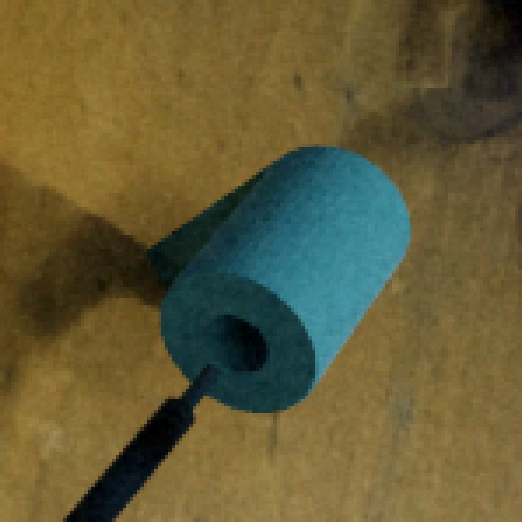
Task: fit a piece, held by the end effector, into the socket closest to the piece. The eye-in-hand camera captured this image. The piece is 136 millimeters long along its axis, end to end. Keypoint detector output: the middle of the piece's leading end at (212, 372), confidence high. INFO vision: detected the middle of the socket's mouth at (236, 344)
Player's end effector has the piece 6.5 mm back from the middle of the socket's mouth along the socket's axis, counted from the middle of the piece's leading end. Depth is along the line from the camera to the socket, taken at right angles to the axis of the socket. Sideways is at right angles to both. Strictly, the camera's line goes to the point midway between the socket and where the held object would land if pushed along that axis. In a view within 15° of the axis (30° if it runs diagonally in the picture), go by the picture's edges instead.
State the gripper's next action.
It's lined up and straight, so guide it straight in.
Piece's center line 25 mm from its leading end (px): (117, 490)
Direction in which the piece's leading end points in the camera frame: [0.53, -0.58, 0.62]
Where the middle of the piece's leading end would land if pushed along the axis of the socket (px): (234, 343)
